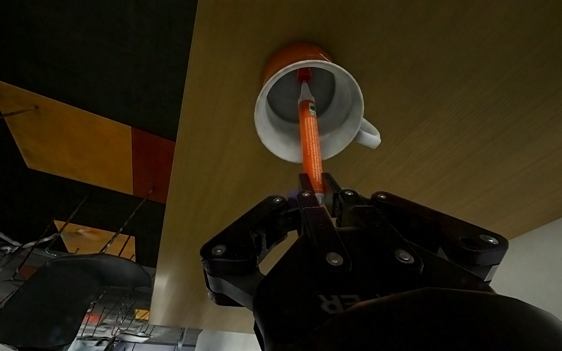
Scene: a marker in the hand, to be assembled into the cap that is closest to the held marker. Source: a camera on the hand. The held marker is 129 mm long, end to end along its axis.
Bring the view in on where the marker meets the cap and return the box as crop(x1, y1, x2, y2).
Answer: crop(240, 40, 340, 140)
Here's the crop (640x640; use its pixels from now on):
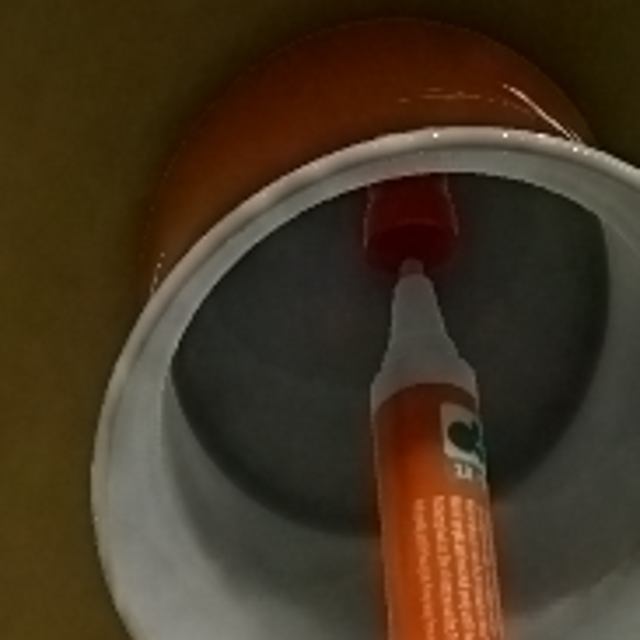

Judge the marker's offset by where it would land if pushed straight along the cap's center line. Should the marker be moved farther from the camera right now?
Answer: No
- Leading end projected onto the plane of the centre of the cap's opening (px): [410, 258]
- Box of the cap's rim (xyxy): [371, 223, 450, 274]
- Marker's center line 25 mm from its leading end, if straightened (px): [419, 406]
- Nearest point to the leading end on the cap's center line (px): [411, 254]
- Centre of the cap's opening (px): [411, 249]

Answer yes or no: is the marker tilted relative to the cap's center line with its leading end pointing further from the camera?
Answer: Yes

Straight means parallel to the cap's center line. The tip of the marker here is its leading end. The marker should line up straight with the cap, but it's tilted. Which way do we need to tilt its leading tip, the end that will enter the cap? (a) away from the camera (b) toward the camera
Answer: b

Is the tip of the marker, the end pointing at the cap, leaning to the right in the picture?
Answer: No
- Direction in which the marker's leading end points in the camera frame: [-0.04, -0.95, 0.32]
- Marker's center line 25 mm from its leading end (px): [422, 389]

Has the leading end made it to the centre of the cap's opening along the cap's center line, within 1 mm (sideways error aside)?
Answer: Yes
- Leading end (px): [410, 263]
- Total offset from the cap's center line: 2.3 mm
